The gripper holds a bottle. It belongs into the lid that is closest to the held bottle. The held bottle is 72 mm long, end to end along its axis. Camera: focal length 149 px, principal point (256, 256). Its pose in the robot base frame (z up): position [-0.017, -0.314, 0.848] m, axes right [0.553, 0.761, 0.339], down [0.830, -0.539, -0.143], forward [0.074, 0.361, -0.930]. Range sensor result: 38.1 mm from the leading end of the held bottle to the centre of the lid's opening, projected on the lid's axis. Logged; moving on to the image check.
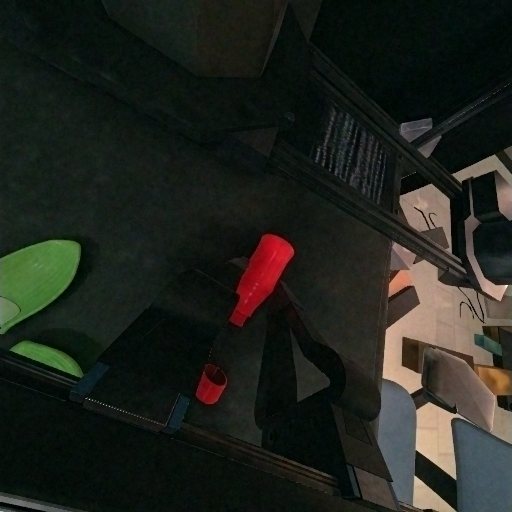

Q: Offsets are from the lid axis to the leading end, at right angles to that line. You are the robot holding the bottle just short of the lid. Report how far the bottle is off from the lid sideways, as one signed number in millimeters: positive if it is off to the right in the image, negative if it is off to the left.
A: -9.0 mm

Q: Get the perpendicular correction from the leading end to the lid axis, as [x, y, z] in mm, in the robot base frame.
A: [9.0, 3.8, -0.4]

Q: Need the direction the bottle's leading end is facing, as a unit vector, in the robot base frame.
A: [0.39, -0.91, -0.11]

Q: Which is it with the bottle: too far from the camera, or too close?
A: Too close to the camera, 3.7 mm.

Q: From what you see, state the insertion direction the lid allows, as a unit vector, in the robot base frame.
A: [0.38, -0.92, -0.12]

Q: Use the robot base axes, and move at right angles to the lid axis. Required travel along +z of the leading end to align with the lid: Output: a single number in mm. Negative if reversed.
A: -0.4

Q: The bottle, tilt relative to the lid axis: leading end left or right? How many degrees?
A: Right, 1°

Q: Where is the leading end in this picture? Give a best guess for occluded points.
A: (233, 320)

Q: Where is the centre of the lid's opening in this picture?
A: (215, 374)

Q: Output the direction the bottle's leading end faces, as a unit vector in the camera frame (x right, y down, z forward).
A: [-0.52, 0.83, -0.20]

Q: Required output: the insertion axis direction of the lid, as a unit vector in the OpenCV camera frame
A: [-0.53, 0.83, -0.19]

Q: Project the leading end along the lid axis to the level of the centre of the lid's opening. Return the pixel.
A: (203, 369)
